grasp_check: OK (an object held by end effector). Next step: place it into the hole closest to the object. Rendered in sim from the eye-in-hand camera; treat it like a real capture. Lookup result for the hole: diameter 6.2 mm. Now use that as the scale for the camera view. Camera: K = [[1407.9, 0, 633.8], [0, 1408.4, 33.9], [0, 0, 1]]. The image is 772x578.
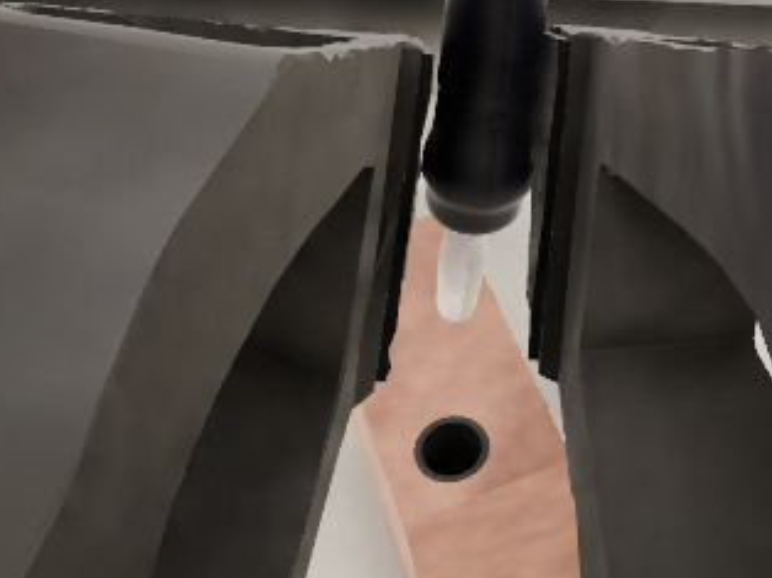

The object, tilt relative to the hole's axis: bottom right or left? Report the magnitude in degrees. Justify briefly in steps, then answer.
Bottom at (455, 311)
30 mm back along its center line: (481, 65)
If it were straight, that would be at (415, 64)
The difference has a component of 64.0 px right
At about 13.08 px/mm, that's 64.0 / 13.08 = 4.9 mm
Its upper end leans asin(4.9 / 30) = 9° that way, so its bottom points left
Final answer: Left, 9 deg
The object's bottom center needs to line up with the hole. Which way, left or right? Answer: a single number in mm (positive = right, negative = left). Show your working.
Bottom at (455, 311), hole at (451, 448)
Gap along the axis ≈ 21.3 mm
Pushed straight in, it lands at (476, 445)
Its miss has a component of 25.4 px right
Scale that way ≈ 10.1 px/mm
Offset = 25.4 / 10.1 = 2.5 mm
Final answer: -2.5
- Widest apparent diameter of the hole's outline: 62 px
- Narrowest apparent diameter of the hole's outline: 53 px
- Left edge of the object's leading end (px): (435, 313)
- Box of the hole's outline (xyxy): [421, 422, 482, 476]
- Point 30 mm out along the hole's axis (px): (416, 251)
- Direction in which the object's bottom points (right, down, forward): [-0.15, 0.76, 0.64]
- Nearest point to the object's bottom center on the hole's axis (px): (427, 314)
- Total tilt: 10 deg
